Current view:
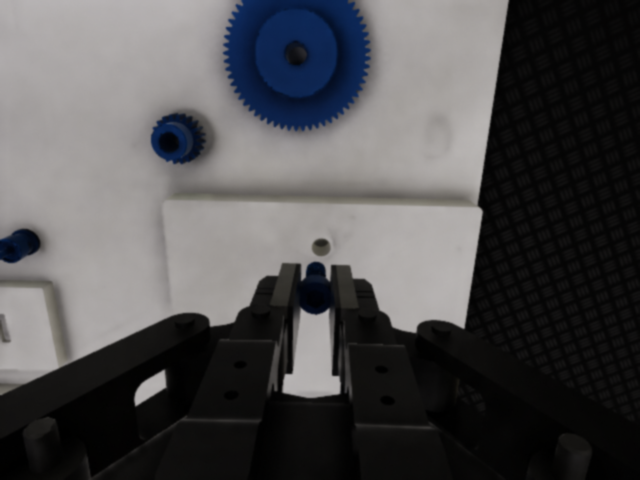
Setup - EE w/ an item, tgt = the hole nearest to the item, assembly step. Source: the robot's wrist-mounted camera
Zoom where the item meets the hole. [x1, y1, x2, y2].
[270, 200, 380, 310]
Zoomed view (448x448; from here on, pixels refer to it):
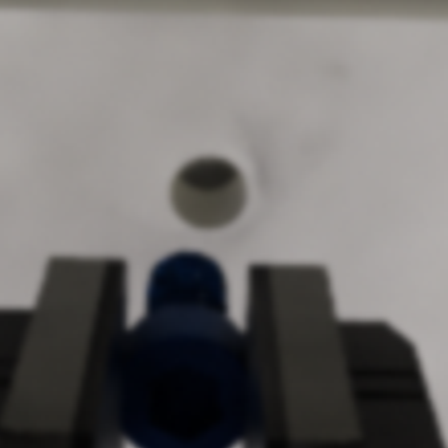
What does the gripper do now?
Tilt the item's tail end 2° further from the camera, pivoting on its leading end. Shift the item 2.6 mm to the right and 2.0 mm further from the camera. Then push it straight in.
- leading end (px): [186, 285]
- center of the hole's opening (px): [208, 193]
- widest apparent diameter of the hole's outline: 76 px
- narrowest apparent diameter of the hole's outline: 71 px
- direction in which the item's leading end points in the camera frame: [0.00, -0.29, 0.96]
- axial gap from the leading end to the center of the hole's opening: 32.0 mm
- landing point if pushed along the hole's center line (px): [186, 178]
